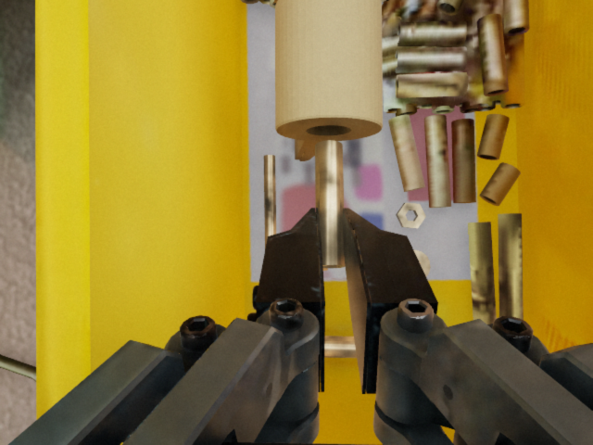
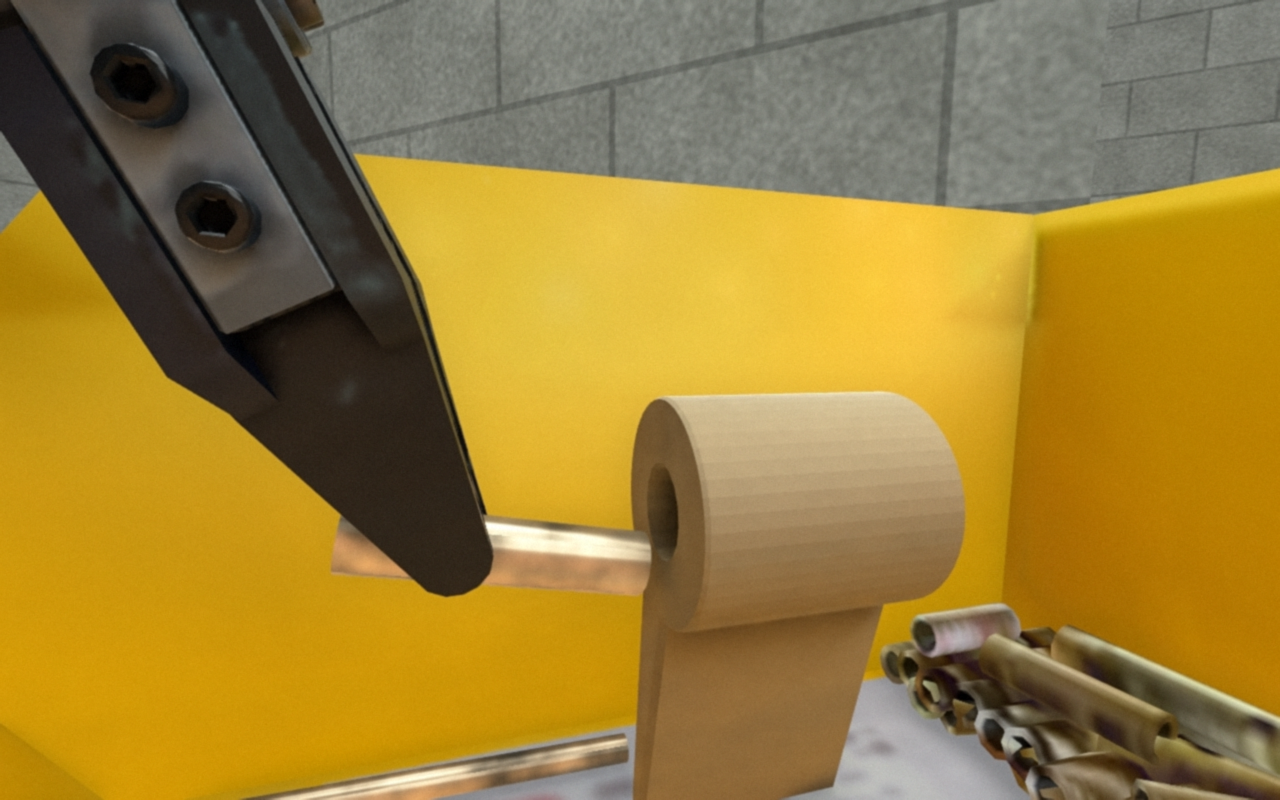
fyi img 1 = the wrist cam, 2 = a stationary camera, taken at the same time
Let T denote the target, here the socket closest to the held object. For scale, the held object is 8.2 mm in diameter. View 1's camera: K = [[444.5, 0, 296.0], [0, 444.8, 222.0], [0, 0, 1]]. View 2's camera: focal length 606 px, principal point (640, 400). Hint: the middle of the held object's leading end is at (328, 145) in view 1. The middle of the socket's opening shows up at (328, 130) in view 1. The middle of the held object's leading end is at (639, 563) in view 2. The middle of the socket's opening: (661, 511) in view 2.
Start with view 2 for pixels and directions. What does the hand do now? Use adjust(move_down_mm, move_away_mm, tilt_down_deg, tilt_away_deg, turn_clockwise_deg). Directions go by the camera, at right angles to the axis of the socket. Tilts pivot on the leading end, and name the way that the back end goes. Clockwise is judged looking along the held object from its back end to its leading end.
adjust(-6.5, -2.4, 10, 5, 0)

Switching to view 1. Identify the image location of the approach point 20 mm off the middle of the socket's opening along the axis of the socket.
(329, 199)

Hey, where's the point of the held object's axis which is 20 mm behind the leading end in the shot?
(329, 209)

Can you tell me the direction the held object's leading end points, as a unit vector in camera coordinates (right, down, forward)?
[0.00, -0.98, 0.21]

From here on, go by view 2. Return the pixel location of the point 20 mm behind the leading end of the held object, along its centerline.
(489, 549)

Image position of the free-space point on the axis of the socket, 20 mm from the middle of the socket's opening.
(509, 523)

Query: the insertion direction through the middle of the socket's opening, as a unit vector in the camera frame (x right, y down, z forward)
[0.96, -0.02, 0.29]

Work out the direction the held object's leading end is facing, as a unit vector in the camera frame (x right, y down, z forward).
[0.93, 0.17, 0.31]

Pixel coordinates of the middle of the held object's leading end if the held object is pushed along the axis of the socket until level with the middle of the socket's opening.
(660, 560)

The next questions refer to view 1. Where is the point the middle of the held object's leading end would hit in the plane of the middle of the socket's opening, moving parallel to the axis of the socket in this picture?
(328, 136)

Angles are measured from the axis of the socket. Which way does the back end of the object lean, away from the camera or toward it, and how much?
Toward the camera, 11 degrees.

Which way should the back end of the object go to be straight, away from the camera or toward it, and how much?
Away from the camera, 11 degrees.
